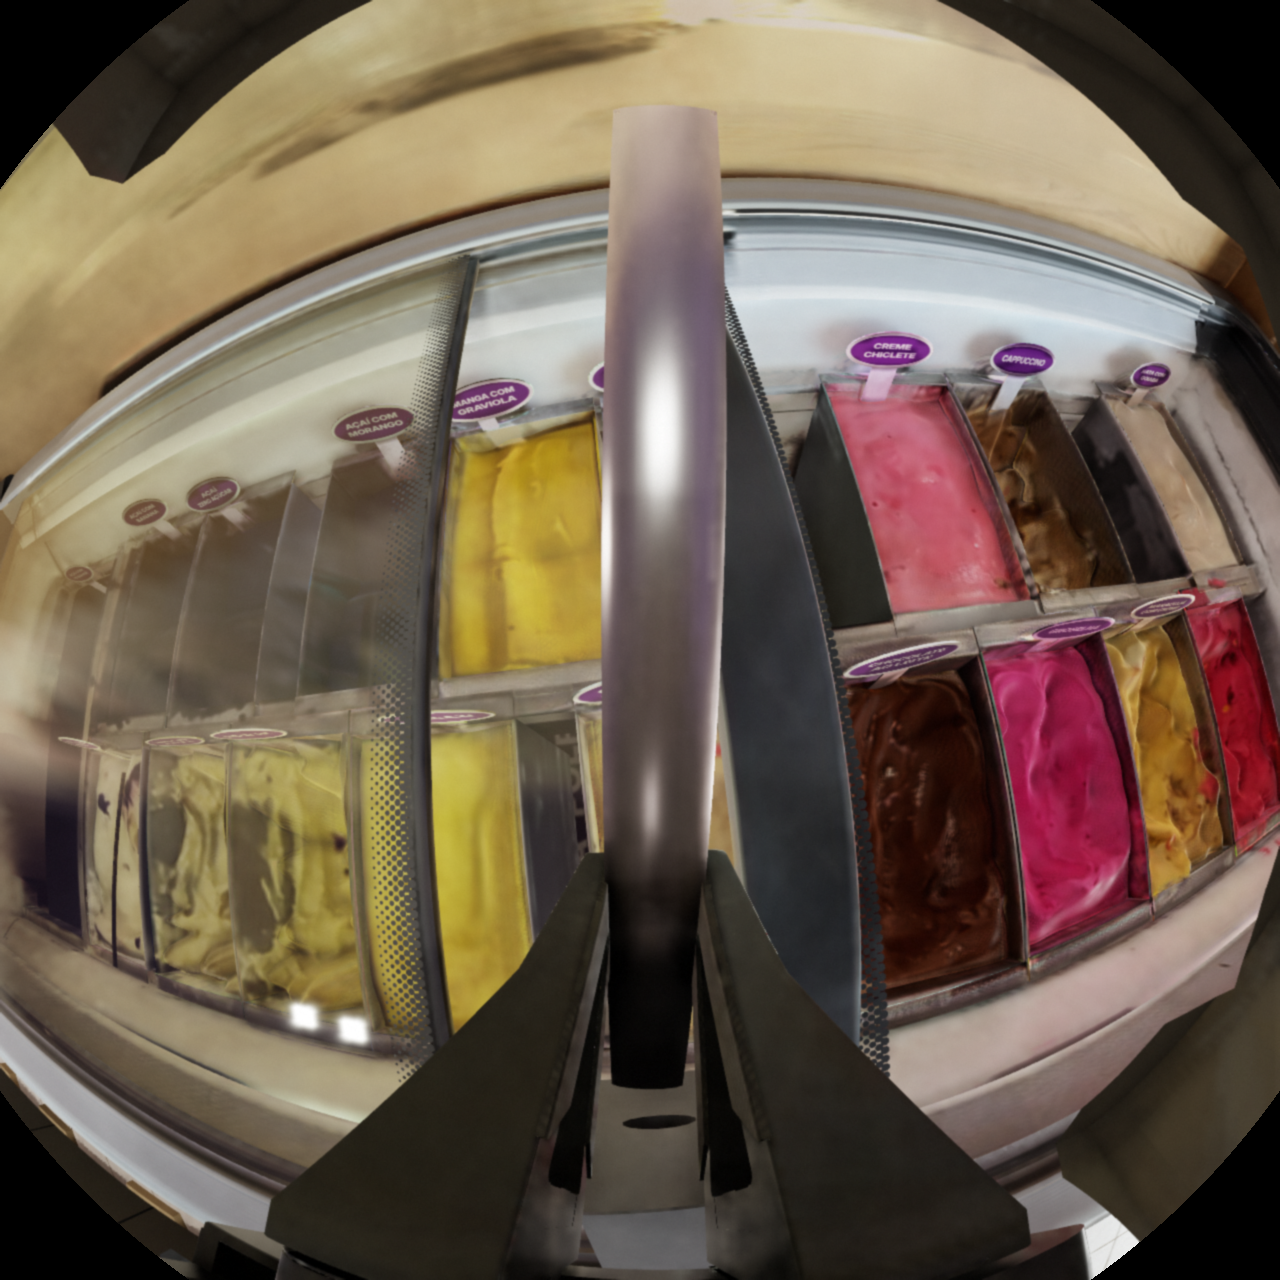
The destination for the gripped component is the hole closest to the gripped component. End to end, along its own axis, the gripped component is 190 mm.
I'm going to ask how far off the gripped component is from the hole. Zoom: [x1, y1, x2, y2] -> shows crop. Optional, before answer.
[490, 850, 910, 1270]
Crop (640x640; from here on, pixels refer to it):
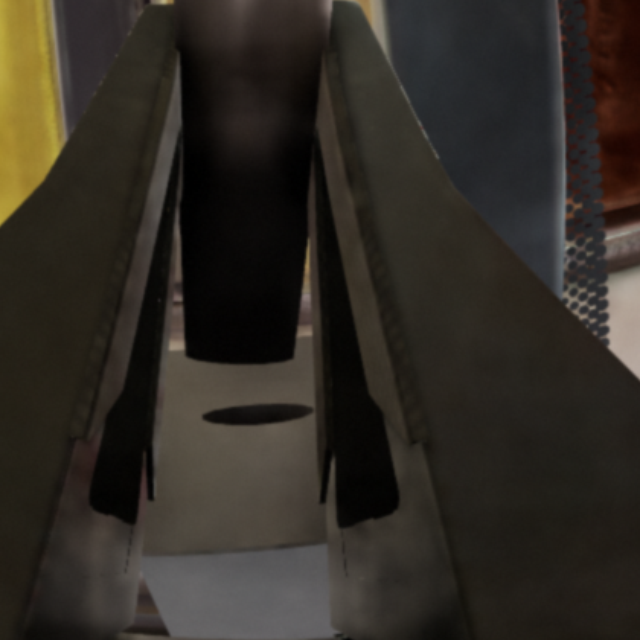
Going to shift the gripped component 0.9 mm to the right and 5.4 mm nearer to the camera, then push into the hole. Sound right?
Not yet. That move goes the wrong way. Swing the gripped component's rear end 7° to the left and 18° further from the camera, pivoting on its leading end. Shift the gripped component 0.9 mm to the right and 5.4 mm further from the camera. Then guide it straight in.
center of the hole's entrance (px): (257, 414)
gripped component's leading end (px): (239, 356)
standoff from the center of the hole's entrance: 20.1 mm
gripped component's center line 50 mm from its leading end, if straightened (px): (186, 83)
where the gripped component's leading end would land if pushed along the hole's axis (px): (256, 435)
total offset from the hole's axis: 5.5 mm
